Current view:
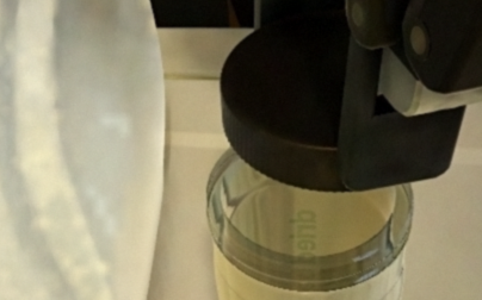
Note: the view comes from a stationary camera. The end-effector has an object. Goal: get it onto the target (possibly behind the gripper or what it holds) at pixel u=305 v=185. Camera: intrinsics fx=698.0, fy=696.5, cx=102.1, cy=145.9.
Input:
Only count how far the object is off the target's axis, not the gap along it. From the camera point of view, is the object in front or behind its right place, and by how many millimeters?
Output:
Behind, 19.4 mm
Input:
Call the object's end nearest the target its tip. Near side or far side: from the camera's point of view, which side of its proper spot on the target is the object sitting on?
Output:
Far side
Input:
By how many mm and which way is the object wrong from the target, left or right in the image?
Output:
5.4 mm right
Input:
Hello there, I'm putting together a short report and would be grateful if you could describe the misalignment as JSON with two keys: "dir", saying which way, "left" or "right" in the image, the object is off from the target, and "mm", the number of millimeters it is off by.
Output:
{"dir": "right", "mm": 5.4}
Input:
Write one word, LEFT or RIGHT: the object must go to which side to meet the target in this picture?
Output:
LEFT
